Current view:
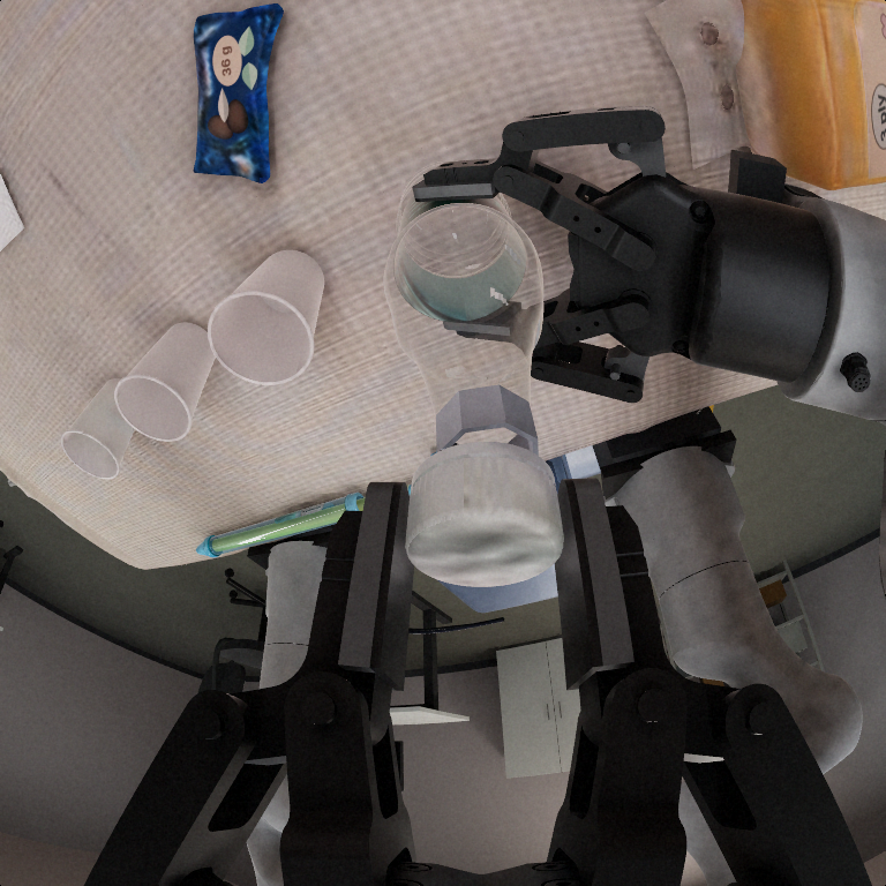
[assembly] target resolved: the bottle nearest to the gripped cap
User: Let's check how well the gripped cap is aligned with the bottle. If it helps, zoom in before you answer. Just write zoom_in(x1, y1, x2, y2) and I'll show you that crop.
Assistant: zoom_in(320, 310, 610, 600)
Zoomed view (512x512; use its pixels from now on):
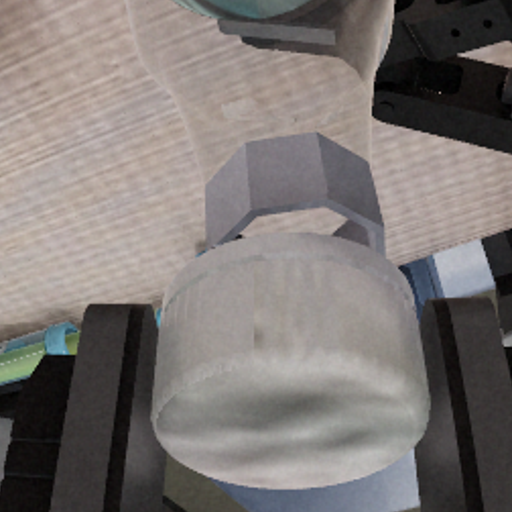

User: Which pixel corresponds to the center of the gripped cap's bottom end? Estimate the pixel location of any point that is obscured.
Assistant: (288, 316)

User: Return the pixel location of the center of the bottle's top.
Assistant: (299, 265)

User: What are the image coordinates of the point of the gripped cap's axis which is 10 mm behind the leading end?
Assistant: (290, 386)

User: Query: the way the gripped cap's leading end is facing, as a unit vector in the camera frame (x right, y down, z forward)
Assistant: [0.03, -0.74, 0.67]

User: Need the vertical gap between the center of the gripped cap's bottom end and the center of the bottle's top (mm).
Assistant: 12.3

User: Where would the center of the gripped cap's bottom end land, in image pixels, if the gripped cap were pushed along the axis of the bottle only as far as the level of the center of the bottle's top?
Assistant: (279, 242)

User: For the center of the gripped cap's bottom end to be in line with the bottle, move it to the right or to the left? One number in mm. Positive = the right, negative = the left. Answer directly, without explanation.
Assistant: 2.3

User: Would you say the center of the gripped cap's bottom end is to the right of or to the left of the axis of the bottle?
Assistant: left

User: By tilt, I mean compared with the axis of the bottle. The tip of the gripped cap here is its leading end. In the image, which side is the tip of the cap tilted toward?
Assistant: Right

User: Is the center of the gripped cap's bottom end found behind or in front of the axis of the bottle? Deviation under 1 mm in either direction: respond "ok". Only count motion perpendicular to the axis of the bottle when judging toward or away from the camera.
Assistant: in front
